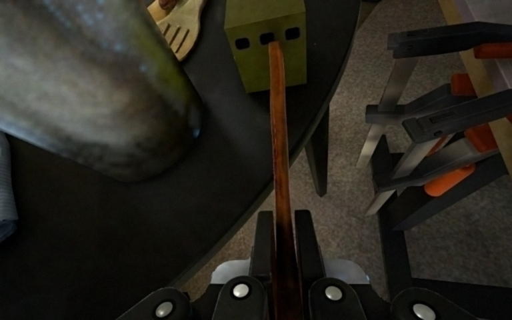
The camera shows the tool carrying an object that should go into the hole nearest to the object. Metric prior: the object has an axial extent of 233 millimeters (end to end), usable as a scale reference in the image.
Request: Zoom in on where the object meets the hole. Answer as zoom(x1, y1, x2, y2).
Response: zoom(220, 0, 320, 100)
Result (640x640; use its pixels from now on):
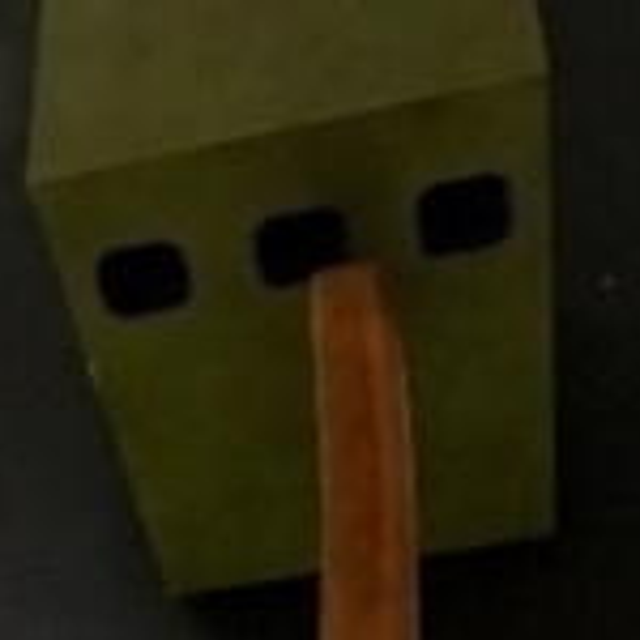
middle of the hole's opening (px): (300, 248)
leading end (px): (351, 284)
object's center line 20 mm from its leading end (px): (358, 404)
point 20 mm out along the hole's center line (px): (306, 360)
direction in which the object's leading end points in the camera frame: [0.00, -0.89, 0.46]
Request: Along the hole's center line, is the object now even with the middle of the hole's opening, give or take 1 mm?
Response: no
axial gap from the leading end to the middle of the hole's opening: 8.9 mm
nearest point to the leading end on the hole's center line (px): (303, 296)
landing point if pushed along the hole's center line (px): (347, 236)
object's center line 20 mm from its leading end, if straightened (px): (360, 402)
